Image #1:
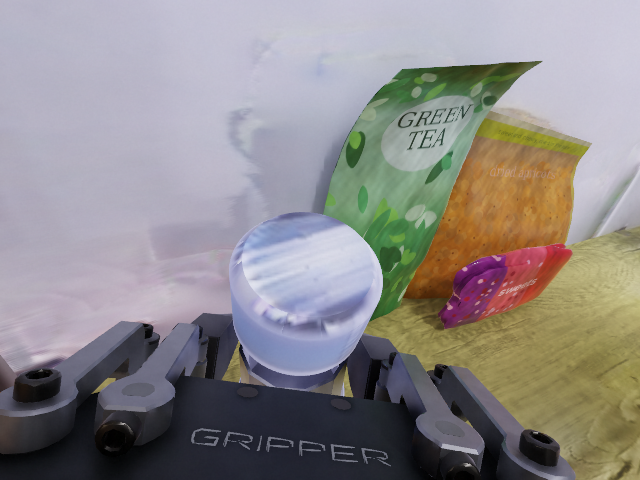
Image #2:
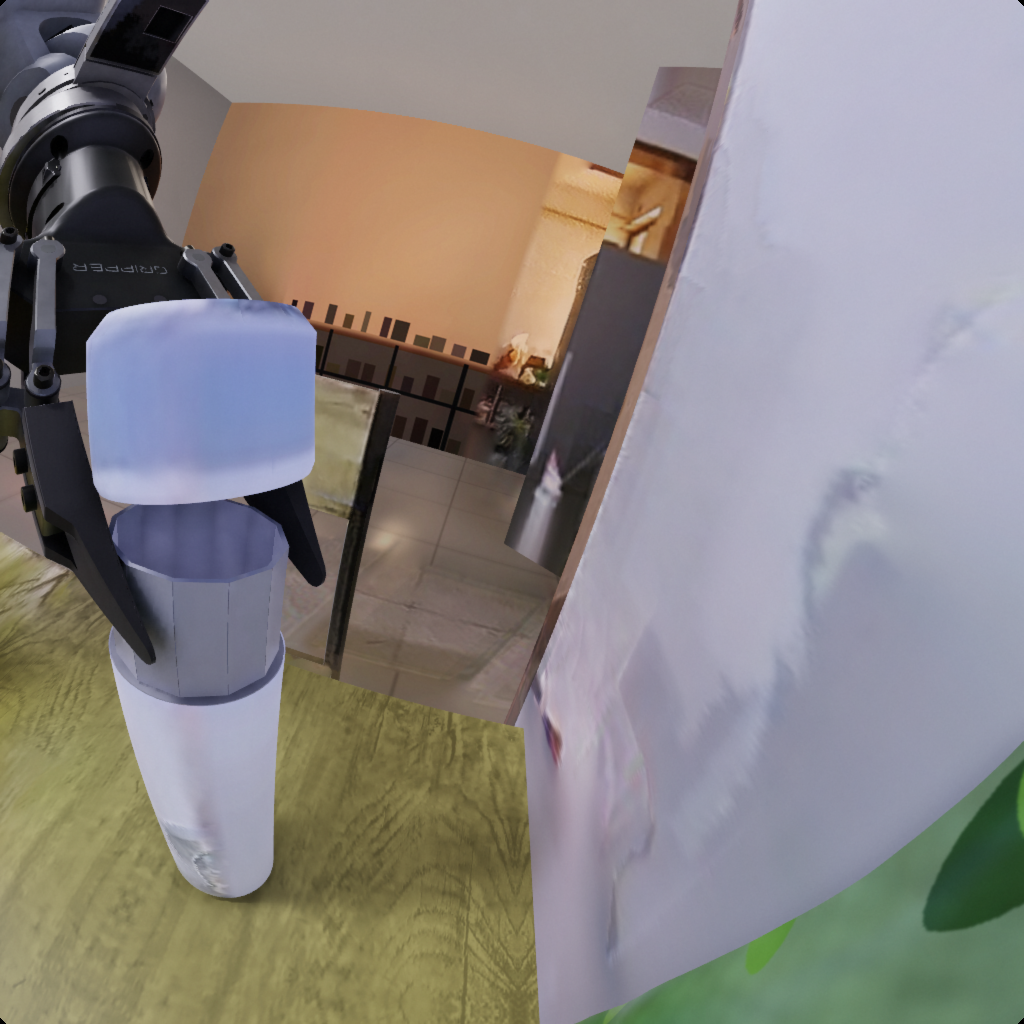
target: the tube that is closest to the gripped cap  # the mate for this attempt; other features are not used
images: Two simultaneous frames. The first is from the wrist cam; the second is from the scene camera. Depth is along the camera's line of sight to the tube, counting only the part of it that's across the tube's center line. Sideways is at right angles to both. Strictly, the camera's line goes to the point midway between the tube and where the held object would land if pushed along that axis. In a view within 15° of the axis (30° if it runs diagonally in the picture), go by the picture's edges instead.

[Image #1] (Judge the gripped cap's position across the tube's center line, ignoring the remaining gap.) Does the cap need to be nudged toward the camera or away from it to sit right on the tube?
Toward it
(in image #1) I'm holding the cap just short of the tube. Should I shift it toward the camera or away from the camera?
I should shift it toward the camera.
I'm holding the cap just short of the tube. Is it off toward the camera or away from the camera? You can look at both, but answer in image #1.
It's off away from the camera.
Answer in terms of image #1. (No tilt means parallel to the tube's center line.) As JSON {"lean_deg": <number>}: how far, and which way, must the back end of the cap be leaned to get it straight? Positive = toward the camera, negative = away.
{"lean_deg": -13}
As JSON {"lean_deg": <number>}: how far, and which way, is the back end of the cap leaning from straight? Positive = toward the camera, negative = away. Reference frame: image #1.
{"lean_deg": 13}
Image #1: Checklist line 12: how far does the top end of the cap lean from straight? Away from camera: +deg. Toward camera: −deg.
-13°
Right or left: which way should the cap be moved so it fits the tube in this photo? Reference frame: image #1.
left
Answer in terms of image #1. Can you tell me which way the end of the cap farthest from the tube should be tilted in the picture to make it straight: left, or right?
Left
